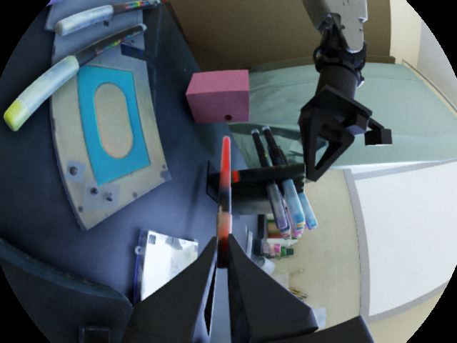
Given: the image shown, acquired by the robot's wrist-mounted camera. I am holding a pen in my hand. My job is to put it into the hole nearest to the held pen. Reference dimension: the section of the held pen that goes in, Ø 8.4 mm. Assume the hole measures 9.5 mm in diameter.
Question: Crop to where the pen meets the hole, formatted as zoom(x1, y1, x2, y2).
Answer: zoom(180, 90, 280, 190)
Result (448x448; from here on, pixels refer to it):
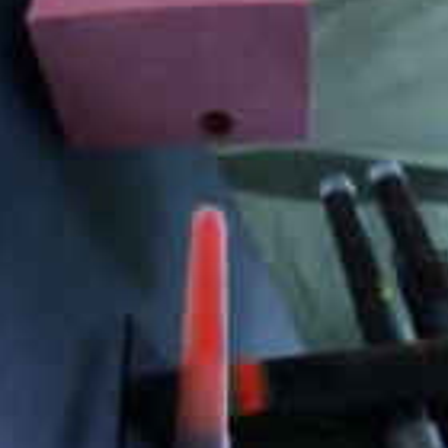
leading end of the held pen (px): [208, 214]
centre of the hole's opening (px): [216, 123]
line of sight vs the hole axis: 46 degrees
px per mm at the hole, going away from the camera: 2.6
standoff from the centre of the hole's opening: 32.5 mm
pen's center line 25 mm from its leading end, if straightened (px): [202, 303]
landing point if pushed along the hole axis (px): [215, 118]

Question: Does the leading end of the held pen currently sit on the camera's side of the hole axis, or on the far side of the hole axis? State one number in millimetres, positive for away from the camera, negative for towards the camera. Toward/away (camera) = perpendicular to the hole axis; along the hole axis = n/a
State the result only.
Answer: -1.8

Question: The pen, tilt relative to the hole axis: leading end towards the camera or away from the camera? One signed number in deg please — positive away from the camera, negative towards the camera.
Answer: 14

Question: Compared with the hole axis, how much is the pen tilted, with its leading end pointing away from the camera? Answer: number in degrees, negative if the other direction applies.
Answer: 14
